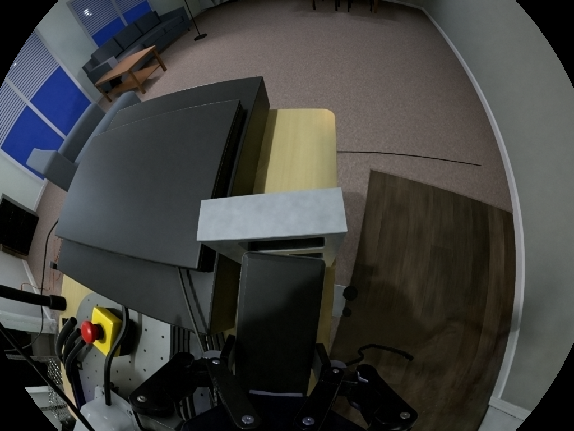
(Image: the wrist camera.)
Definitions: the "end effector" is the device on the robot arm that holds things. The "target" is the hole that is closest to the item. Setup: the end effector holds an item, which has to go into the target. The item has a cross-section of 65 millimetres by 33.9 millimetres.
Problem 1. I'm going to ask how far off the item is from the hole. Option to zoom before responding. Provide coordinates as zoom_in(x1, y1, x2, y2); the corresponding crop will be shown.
zoom_in(150, 171, 410, 431)
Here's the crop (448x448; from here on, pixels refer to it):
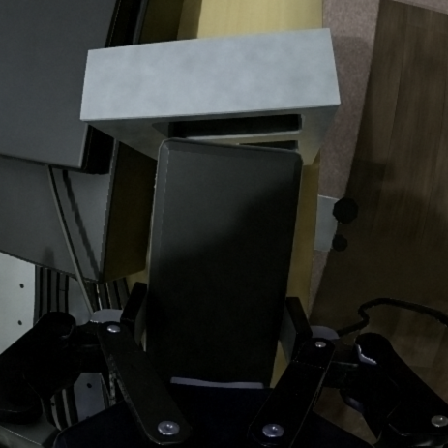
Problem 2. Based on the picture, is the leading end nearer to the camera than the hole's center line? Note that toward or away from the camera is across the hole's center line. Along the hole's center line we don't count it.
No
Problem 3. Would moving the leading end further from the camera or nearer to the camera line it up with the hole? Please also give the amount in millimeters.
Nearer, 3.1 mm
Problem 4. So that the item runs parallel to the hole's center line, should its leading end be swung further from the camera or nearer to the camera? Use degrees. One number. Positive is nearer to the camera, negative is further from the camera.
-13
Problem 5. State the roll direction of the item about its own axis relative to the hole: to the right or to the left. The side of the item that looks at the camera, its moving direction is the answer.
Right
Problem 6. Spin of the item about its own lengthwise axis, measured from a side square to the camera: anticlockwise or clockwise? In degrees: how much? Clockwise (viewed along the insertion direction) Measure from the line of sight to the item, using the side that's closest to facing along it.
Clockwise, 3 deg
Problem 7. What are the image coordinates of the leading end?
[231, 144]
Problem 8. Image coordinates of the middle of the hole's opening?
[230, 129]
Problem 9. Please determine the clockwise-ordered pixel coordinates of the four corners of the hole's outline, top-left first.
[147, 122], [305, 112], [302, 133], [171, 141]
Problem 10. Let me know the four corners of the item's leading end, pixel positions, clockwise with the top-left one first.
[162, 137], [170, 136], [289, 149], [303, 151]
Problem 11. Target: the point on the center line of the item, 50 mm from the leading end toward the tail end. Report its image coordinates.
[220, 245]
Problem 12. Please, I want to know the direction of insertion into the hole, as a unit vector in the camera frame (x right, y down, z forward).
[-0.03, -0.93, 0.38]
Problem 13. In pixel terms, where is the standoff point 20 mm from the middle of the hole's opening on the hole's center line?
[231, 171]
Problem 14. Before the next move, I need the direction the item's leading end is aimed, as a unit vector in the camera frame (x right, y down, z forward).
[0.10, -0.98, 0.16]
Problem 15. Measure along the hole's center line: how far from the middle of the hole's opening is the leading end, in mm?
6.6 mm
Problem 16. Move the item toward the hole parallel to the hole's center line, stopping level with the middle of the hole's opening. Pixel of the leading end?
[231, 130]
